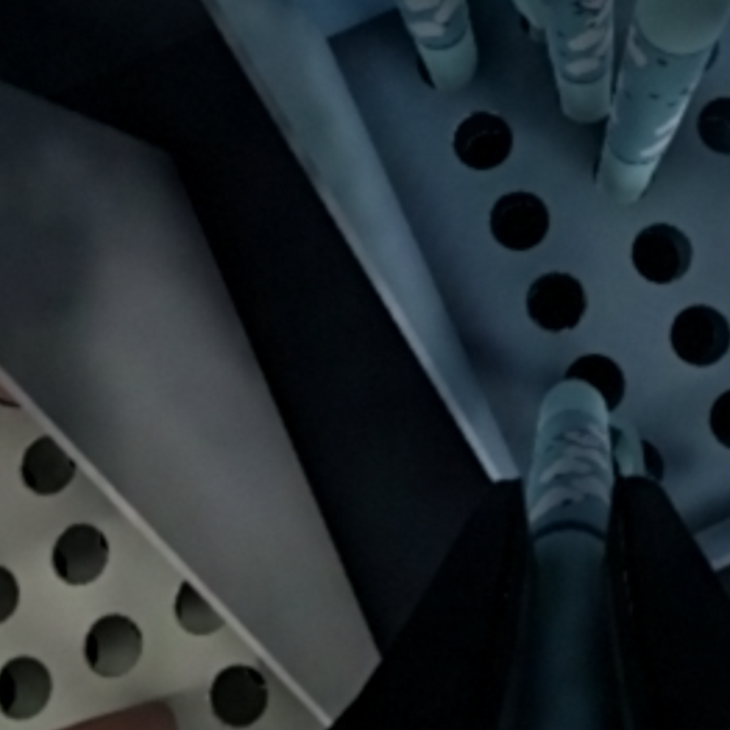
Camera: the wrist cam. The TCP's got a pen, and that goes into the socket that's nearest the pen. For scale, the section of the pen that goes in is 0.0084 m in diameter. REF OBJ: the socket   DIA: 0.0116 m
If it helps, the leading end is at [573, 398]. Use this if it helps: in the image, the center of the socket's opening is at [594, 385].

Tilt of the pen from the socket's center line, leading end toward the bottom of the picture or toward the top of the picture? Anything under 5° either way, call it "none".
Up
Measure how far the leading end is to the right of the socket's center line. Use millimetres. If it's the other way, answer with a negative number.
-3.8
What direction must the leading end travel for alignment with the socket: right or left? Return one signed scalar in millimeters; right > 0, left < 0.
3.8
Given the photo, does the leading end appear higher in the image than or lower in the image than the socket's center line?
Lower
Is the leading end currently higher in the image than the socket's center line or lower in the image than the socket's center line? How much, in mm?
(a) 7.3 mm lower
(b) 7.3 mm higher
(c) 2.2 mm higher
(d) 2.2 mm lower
d
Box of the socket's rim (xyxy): [563, 353, 625, 416]
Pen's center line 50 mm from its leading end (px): [571, 471]
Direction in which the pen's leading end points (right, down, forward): [0.01, 0.00, 1.00]
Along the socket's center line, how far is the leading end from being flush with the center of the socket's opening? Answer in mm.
Unclear from nearly end-on: about 0 to 14 mm. A look from the side would settle it.
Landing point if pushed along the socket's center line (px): [574, 397]
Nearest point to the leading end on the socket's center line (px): [594, 386]
